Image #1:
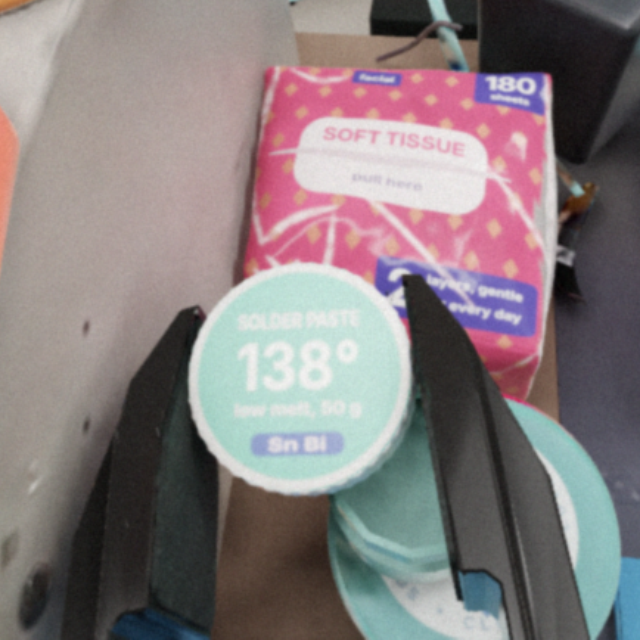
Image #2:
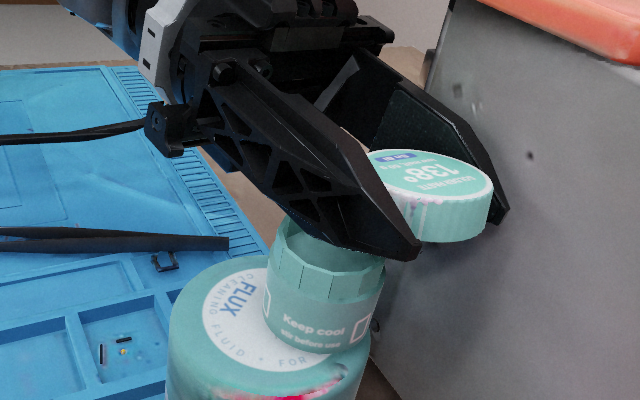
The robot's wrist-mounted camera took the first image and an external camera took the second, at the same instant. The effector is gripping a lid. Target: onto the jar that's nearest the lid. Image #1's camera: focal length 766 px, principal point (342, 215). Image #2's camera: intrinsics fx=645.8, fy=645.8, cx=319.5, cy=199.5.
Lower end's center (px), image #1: (310, 382)
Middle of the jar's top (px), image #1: (416, 461)
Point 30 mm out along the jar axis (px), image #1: (419, 410)
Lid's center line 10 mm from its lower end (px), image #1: (300, 373)
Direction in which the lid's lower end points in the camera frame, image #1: [0.13, 0.35, 0.93]
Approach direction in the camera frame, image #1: [0.07, 0.53, 0.85]
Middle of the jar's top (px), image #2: (333, 238)
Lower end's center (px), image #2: (416, 211)
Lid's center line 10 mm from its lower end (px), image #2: (422, 178)
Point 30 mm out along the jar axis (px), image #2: (355, 148)
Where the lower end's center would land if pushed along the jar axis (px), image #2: (406, 244)
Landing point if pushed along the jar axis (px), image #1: (317, 404)

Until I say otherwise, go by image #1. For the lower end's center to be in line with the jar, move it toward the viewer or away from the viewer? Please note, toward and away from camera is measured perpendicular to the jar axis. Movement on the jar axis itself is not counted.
Toward

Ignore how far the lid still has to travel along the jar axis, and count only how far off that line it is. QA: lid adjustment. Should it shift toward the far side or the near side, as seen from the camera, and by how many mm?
Near side, 13 mm

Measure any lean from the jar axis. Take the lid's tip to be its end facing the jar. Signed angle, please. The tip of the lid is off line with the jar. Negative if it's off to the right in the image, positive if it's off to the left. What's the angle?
-5°

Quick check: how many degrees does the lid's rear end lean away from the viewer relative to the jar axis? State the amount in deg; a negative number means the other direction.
-10

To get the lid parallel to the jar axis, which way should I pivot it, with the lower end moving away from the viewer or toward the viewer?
Toward

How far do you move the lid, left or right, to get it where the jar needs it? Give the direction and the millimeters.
17 mm right

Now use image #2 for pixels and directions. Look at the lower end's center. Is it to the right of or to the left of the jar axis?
Right
